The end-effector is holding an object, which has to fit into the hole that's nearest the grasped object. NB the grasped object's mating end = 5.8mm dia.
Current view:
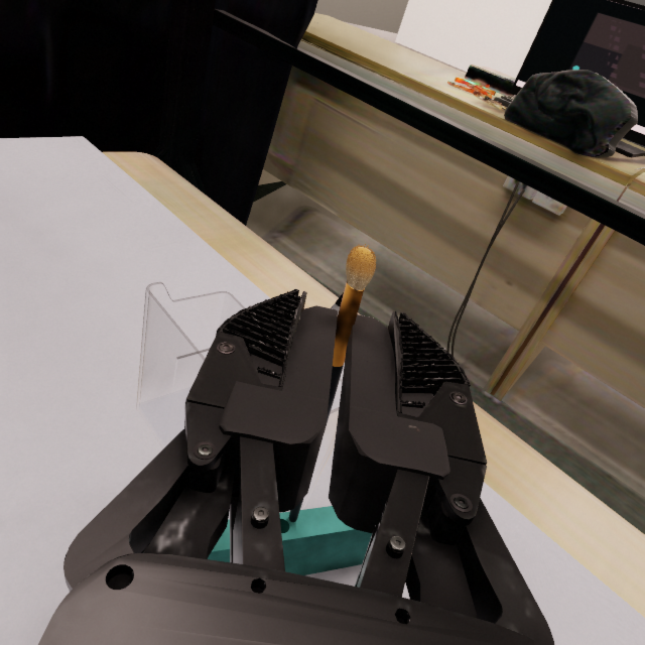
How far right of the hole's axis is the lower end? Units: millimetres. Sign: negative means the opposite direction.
3.8
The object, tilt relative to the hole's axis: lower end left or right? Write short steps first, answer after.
Lower end at (292, 520)
50 mm back along its center line: (309, 457)
If it were straight, that would be at (318, 459)
The difference has a component of 9.7 px left
At about 2.15 px/mm, that's 9.7 / 2.15 = 4.5 mm
Its top leans asin(4.5 / 50) = 5° that way, so its lower end points right
Final answer: right
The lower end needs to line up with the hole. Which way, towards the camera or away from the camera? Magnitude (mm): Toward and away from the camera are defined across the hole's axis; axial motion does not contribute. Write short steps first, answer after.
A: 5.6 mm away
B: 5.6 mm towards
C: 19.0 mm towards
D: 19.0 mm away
Lower end at (292, 520), hole at (282, 525)
Gap along the axis ≈ 0.1 mm
Pushed straight in, it lands at (292, 520)
Its miss has a component of 9.4 px away from the camera
Scale that way ≈ 1.69 px/mm
Offset = 9.4 / 1.69 = 5.6 mm
Final answer: B
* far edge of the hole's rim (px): (284, 519)
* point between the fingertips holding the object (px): (343, 322)
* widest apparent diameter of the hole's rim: 16 px
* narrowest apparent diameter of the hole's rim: 14 px
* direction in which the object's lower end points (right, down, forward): [-0.19, 0.80, 0.56]
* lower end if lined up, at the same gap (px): (282, 525)
